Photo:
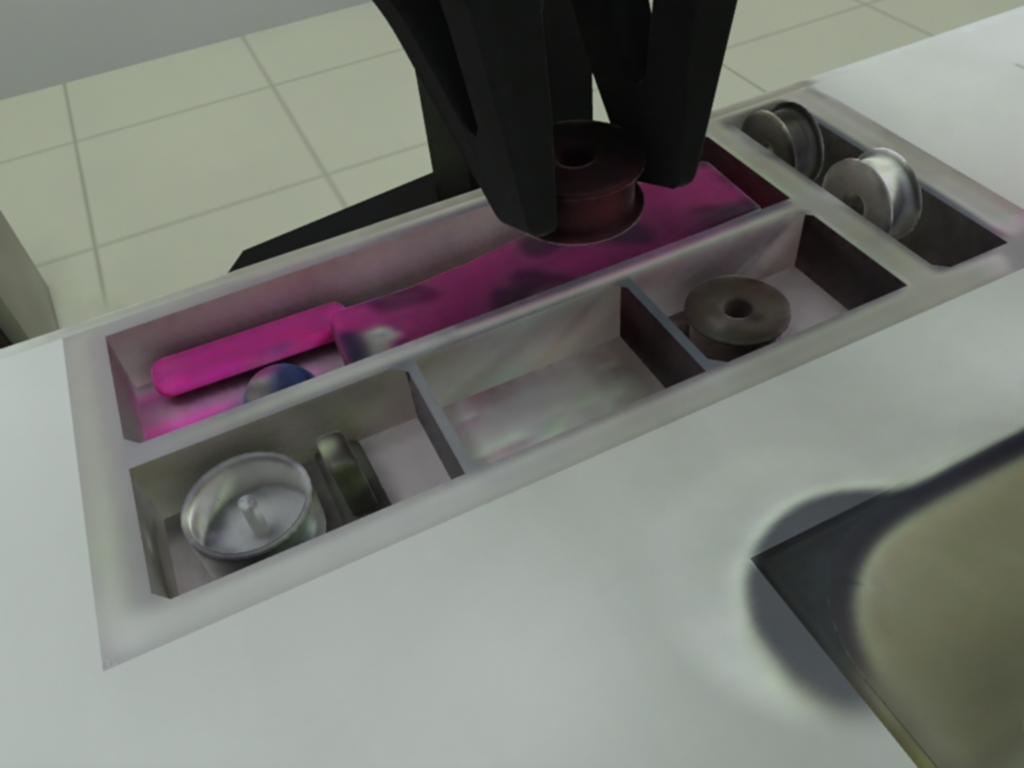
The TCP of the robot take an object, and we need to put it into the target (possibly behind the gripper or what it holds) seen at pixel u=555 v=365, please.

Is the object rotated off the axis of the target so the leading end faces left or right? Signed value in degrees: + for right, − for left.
0

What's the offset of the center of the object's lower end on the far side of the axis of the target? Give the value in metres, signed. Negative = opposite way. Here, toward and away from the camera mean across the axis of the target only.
0.003

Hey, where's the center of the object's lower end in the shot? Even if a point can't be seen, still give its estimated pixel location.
x=576, y=204

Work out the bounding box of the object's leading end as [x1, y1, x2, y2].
[510, 167, 643, 245]

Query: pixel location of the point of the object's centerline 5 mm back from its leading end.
x=575, y=176

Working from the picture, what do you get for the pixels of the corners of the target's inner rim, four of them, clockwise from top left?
x=413, y=359, x=621, y=280, x=706, y=371, x=476, y=469

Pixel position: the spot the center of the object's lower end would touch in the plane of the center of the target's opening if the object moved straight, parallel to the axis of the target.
x=581, y=352
